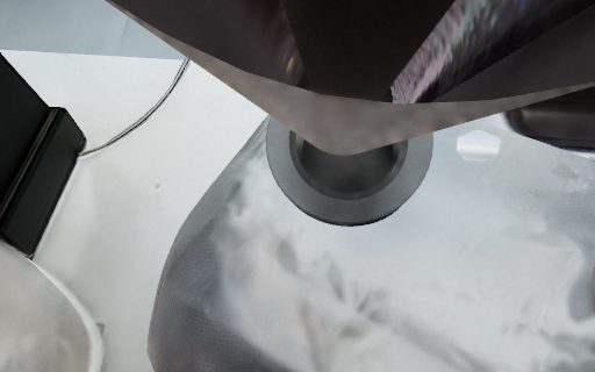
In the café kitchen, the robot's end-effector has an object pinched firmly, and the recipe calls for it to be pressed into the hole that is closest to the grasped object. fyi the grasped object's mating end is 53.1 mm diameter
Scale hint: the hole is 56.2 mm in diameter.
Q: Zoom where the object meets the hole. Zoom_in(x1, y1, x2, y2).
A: zoom_in(200, 0, 550, 350)
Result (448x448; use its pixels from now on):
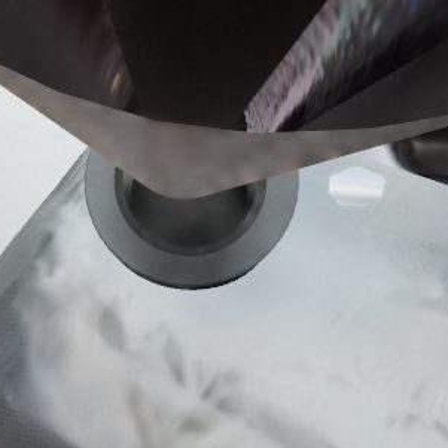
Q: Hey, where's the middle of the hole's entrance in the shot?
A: (189, 179)
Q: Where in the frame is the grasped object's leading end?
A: (184, 133)
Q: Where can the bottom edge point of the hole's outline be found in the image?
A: (189, 247)
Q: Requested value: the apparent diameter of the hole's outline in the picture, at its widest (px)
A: 135
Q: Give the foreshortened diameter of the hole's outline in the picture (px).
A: 132
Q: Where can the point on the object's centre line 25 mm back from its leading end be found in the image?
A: (186, 123)
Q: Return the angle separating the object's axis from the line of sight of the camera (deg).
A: 8
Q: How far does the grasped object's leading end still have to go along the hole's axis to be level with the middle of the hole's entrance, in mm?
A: Hard to tell when looking along the axis: about 4 to 26 mm. A side view would help.
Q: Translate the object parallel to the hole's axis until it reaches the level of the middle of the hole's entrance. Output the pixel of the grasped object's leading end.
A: (184, 138)
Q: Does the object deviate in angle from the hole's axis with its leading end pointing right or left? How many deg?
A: 1 degree left
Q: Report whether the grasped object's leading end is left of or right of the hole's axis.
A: left
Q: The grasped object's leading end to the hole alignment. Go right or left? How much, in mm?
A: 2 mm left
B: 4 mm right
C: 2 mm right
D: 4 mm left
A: C
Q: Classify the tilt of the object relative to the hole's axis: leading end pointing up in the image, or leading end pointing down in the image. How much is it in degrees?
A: 9 degrees up
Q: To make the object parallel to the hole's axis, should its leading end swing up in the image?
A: no
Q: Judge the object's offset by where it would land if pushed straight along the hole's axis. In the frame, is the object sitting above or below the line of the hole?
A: Above
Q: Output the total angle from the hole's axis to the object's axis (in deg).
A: 9
